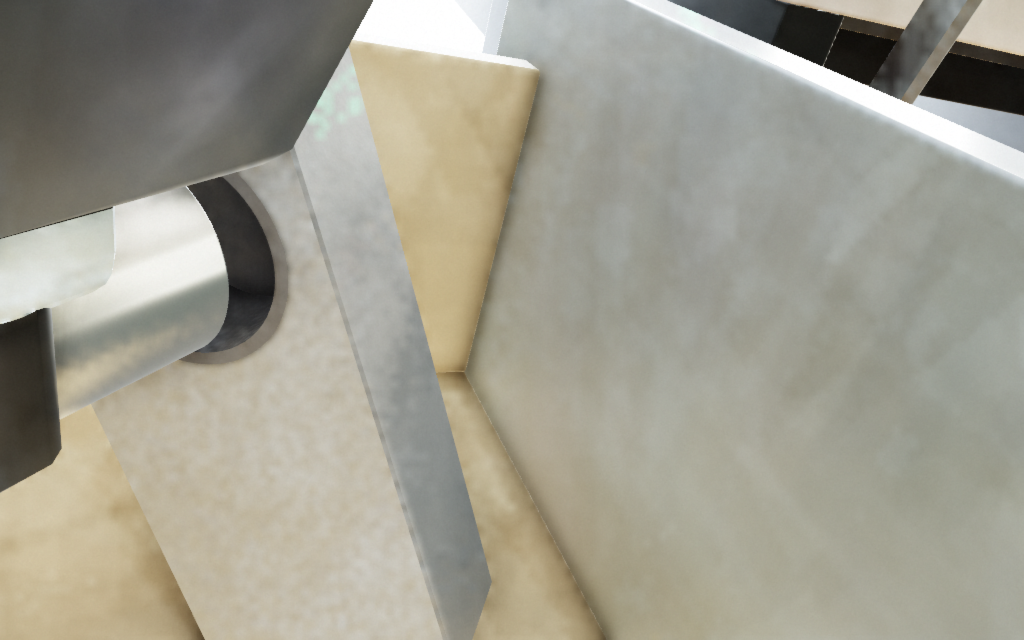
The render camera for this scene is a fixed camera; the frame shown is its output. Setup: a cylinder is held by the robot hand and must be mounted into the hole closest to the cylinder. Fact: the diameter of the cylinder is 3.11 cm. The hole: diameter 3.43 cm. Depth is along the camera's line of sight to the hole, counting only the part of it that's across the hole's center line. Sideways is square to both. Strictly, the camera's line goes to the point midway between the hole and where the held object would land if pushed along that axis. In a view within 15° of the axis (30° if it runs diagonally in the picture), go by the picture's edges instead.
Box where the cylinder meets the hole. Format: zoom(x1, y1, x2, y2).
zoom(0, 10, 430, 440)
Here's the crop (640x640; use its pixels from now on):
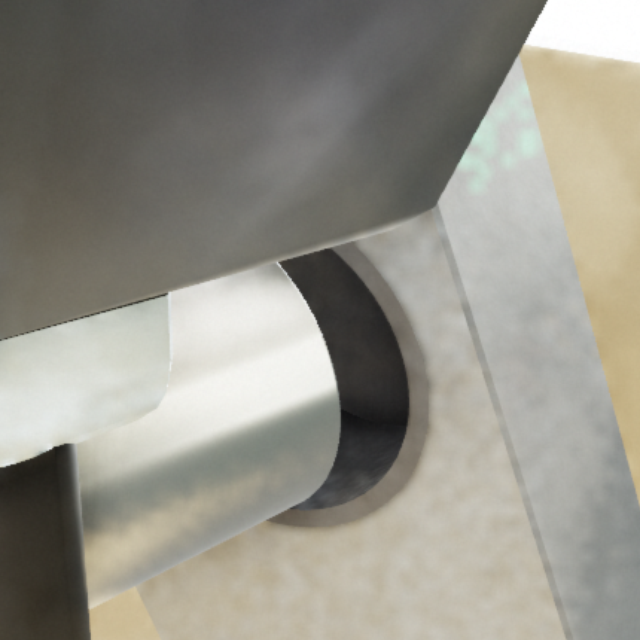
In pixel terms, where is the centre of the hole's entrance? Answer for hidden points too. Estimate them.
[257, 364]
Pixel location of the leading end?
[224, 364]
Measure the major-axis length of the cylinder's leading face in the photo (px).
324
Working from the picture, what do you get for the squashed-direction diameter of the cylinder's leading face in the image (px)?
190
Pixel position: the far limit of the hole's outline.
[153, 425]
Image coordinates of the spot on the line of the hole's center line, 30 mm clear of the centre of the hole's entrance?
[31, 499]
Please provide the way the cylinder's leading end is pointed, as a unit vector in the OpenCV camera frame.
[0.45, -0.37, 0.81]
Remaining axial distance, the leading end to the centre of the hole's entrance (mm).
5.0 mm
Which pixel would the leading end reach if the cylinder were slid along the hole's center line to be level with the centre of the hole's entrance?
[255, 346]
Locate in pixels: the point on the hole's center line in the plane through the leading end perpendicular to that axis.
[227, 383]
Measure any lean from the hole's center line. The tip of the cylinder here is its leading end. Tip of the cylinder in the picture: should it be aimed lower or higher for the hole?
higher
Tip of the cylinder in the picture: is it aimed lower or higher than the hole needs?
lower
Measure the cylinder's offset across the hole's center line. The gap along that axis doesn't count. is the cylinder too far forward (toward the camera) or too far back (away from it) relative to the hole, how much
too far forward, 1.2 mm
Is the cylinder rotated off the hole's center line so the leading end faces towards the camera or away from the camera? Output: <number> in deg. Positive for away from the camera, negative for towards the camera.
-11
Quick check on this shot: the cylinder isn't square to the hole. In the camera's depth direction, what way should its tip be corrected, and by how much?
Away from the camera, 11°
